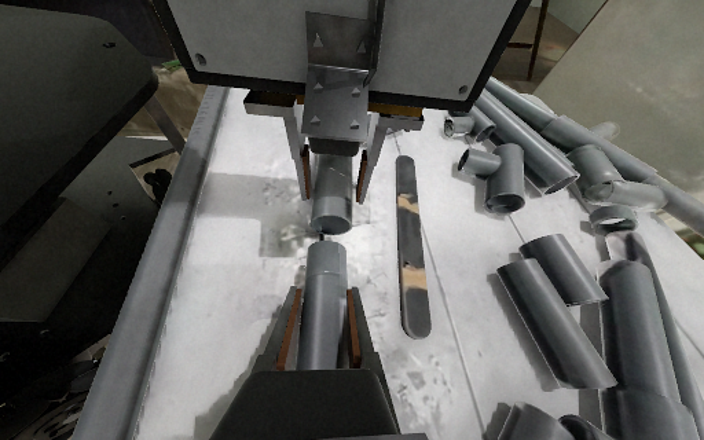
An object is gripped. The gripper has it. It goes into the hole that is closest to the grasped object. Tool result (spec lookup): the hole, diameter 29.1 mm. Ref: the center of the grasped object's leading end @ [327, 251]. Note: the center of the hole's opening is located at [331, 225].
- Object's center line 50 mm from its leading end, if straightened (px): [321, 333]
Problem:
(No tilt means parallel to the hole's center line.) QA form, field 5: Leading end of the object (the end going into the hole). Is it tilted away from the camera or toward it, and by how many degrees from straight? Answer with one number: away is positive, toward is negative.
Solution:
9°
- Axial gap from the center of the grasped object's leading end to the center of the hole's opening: 23.8 mm
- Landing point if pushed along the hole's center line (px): [329, 221]
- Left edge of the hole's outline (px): [312, 224]
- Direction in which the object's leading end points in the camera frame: [-0.03, -0.77, 0.64]
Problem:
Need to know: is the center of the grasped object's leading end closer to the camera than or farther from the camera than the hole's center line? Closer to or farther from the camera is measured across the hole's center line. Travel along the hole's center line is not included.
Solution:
Closer
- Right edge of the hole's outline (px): [350, 226]
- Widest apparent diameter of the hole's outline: 38 px
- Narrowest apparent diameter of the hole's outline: 19 px
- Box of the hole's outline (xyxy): [312, 215, 350, 233]
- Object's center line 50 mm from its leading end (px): [322, 330]
